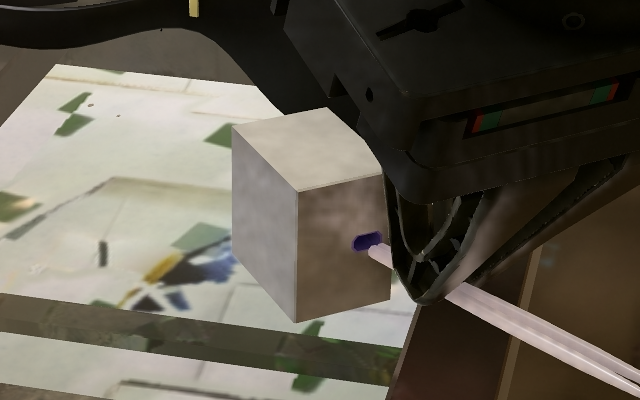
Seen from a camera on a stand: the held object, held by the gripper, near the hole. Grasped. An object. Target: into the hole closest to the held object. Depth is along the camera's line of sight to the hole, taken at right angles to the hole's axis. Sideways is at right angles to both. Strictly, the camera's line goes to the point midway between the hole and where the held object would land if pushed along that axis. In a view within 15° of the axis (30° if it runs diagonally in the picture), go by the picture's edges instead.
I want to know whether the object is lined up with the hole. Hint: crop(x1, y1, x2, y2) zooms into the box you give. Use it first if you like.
crop(330, 180, 430, 280)
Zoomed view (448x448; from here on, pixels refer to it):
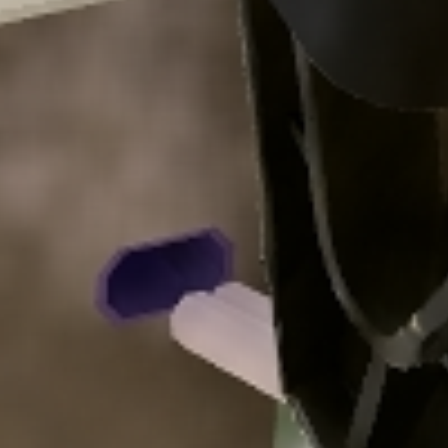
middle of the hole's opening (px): (165, 276)
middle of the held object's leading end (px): (211, 315)
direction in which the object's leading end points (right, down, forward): [-0.47, -0.23, 0.85]
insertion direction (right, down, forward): [-0.45, -0.44, 0.78]
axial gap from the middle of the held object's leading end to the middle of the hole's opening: 0.8 mm
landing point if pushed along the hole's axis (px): (203, 308)
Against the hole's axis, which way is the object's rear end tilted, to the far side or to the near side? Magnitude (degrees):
8° to the near side
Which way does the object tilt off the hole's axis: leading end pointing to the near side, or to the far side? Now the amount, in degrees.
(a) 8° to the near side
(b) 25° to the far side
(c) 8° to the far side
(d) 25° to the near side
c
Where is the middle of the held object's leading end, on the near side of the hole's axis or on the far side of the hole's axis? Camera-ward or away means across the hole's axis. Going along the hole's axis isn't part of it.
far side
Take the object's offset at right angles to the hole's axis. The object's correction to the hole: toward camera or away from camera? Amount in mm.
Toward camera, 3.4 mm.
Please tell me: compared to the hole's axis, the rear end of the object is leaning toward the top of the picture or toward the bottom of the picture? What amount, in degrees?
10° up
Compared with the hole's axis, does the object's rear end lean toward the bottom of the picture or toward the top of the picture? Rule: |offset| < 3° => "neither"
up
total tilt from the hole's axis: 13°
